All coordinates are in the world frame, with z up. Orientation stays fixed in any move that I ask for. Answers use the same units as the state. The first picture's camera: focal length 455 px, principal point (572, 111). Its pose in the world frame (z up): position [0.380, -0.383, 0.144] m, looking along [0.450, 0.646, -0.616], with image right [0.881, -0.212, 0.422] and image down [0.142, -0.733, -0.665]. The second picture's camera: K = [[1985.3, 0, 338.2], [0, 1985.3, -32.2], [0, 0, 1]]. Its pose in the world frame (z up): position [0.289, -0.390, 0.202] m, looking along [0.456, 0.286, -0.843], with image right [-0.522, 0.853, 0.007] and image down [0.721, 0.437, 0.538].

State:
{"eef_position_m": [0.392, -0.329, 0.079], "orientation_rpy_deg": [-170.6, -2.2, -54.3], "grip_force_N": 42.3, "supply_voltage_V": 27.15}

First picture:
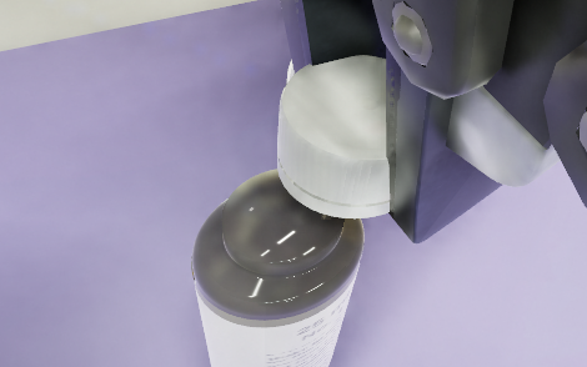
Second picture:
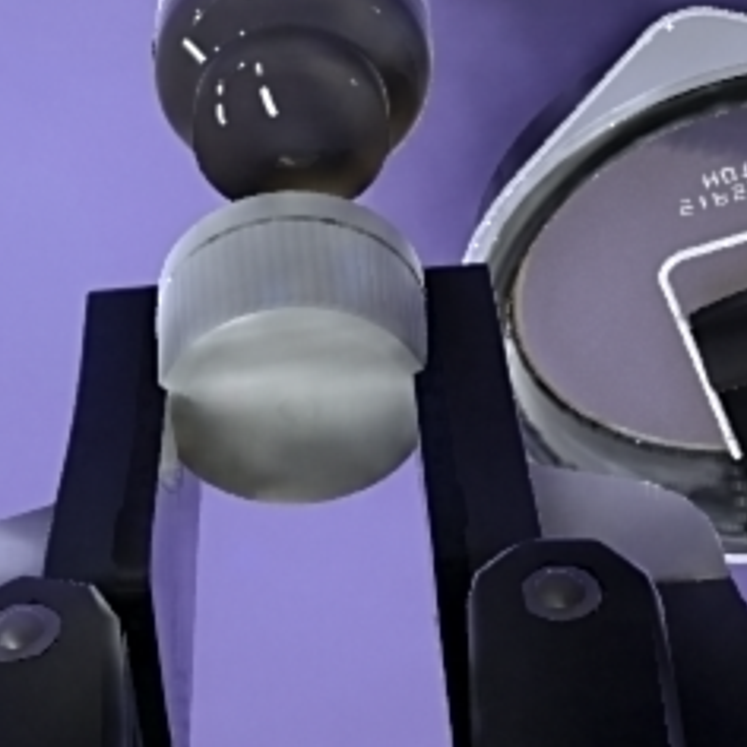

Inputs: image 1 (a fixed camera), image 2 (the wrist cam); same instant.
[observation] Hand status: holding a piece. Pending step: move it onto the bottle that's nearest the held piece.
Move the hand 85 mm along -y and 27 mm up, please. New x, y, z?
[0.392, -0.414, 0.106]
